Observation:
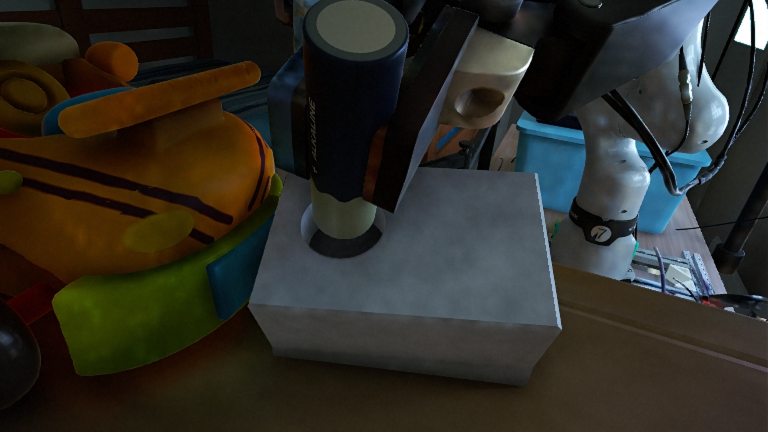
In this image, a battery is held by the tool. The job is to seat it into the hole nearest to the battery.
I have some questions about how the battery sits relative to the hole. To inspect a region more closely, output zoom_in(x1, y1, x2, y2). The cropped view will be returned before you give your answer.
zoom_in(170, 0, 540, 370)
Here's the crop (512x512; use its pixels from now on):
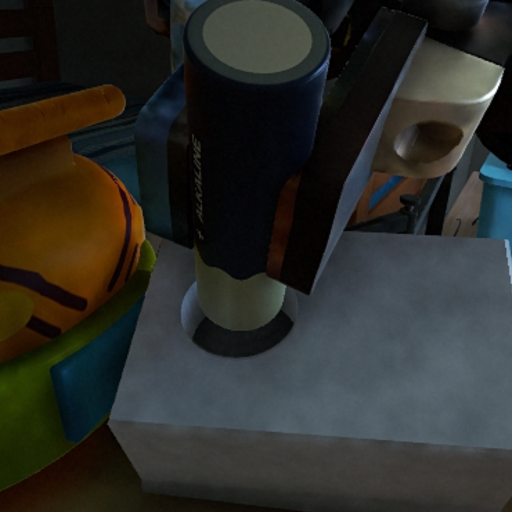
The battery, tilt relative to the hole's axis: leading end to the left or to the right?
left
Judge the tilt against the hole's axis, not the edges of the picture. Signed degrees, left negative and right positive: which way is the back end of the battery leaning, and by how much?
+6°
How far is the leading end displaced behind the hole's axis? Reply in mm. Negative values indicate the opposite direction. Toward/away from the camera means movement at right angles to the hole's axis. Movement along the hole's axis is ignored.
0.5
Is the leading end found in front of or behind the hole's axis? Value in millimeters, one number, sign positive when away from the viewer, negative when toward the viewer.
0.5
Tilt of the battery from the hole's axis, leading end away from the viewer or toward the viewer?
away
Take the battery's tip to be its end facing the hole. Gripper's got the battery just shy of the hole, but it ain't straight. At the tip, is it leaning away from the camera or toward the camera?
Away
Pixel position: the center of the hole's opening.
(239, 307)
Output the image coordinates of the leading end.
(240, 297)
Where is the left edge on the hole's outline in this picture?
(180, 316)
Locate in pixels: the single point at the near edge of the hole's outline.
(247, 356)
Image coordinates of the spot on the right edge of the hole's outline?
(297, 298)
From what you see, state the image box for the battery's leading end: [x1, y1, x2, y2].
[198, 261, 282, 334]
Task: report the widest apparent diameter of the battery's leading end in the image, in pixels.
84 px
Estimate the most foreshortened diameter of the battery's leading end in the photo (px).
73 px
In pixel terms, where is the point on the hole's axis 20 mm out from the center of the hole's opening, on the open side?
(226, 224)
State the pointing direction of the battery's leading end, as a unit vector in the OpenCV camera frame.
[-0.11, 0.49, 0.87]
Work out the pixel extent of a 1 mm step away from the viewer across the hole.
4.8
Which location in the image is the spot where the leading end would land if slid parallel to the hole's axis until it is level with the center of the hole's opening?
(241, 304)
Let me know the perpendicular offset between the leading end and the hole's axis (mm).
0.7 mm
